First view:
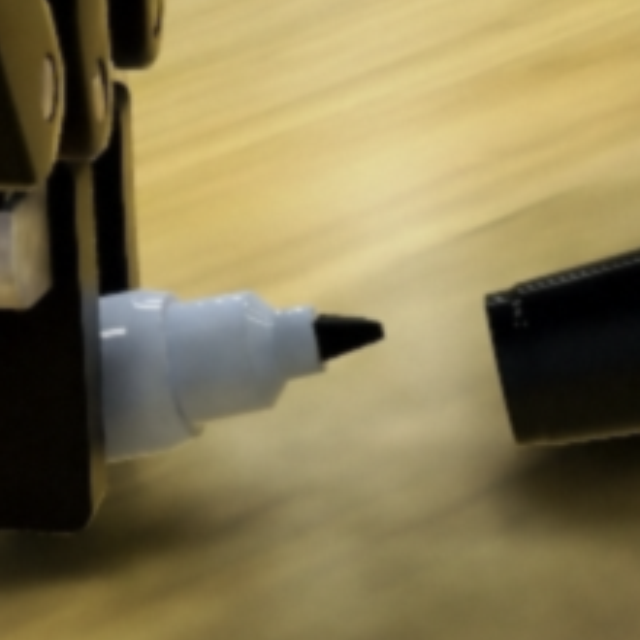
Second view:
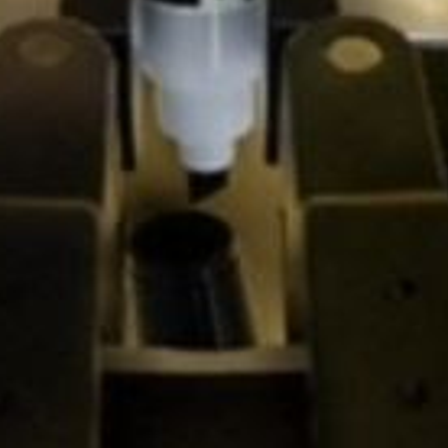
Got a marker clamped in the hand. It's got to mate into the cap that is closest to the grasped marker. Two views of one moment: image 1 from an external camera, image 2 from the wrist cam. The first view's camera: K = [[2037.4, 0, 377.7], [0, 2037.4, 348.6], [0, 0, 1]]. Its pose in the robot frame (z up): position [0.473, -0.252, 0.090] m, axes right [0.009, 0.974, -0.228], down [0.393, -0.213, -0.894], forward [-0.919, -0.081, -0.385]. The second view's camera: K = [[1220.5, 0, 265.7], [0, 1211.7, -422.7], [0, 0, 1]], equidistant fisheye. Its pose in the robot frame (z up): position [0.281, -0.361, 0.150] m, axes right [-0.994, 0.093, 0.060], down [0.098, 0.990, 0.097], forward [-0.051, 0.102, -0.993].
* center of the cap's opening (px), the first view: x=499, y=371
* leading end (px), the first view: x=385, y=327
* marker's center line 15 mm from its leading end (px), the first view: x=238, y=355
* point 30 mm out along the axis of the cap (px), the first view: x=199, y=436
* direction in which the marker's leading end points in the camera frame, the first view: [0.97, -0.19, -0.16]
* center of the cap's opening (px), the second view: x=179, y=238
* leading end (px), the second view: x=201, y=200
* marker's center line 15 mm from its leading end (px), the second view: x=198, y=105
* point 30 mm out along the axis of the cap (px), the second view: x=151, y=56
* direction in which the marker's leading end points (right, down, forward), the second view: [0.01, 1.00, 0.09]
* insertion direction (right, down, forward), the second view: [0.09, 0.99, 0.10]
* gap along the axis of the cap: 10 mm
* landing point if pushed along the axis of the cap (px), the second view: x=210, y=258
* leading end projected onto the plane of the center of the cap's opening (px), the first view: x=486, y=305
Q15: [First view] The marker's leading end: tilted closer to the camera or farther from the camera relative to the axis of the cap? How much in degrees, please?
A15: 5 degrees closer
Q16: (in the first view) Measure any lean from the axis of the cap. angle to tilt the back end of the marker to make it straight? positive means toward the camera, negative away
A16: +5°
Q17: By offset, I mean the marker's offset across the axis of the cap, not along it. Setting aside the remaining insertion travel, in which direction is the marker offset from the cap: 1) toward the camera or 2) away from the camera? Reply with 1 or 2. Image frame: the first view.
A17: 2
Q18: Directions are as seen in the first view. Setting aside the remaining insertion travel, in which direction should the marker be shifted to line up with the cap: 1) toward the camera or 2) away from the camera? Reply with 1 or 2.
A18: 1
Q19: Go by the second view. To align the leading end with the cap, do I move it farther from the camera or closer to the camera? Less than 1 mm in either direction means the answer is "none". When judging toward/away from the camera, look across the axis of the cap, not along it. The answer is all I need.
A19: farther
